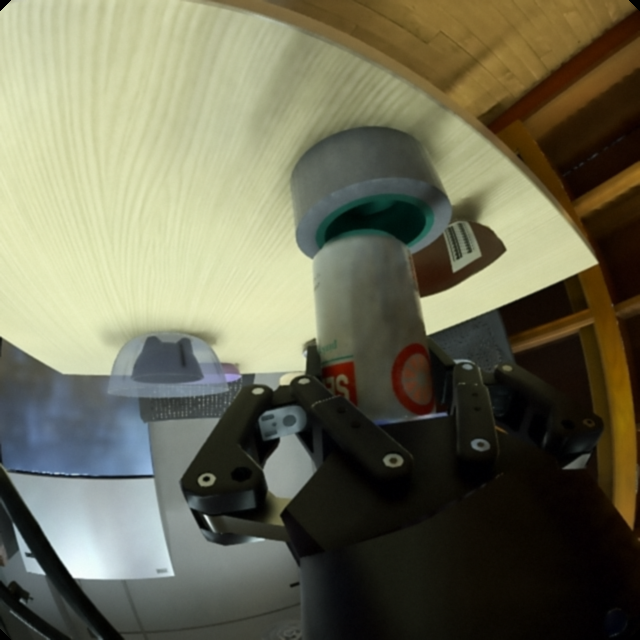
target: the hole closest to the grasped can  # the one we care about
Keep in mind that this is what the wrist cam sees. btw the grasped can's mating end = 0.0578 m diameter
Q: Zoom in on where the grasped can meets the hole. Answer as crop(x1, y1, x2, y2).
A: crop(210, 180, 540, 510)
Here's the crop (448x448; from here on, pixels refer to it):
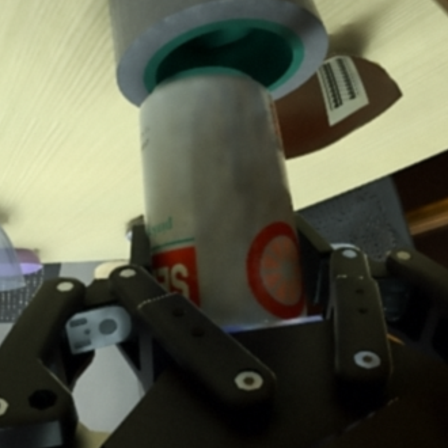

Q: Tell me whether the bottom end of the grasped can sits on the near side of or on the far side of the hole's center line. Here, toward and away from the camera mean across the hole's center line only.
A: far side

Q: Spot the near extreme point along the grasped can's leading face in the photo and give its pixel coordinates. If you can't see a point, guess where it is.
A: (195, 66)

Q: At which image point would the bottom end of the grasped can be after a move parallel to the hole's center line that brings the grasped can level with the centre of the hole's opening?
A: (200, 80)

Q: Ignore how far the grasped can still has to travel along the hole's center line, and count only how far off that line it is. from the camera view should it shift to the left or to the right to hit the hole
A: to the right

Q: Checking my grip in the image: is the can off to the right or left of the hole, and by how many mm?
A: Left, 11.5 mm

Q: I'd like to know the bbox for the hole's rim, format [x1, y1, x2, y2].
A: [155, 27, 293, 104]

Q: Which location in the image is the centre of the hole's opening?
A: (225, 70)

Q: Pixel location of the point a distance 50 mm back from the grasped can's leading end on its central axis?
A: (218, 208)

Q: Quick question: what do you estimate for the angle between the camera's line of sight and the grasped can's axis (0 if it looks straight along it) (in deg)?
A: 61 degrees

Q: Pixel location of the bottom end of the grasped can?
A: (203, 95)

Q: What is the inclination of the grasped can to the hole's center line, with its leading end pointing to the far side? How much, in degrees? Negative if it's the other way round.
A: +2

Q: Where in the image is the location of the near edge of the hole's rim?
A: (217, 29)

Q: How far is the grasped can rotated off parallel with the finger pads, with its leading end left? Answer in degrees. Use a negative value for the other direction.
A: 0

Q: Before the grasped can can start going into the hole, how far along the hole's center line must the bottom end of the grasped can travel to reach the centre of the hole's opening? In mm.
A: 7.8 mm

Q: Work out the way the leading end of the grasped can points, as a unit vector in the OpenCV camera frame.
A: [-0.06, -0.95, 0.30]
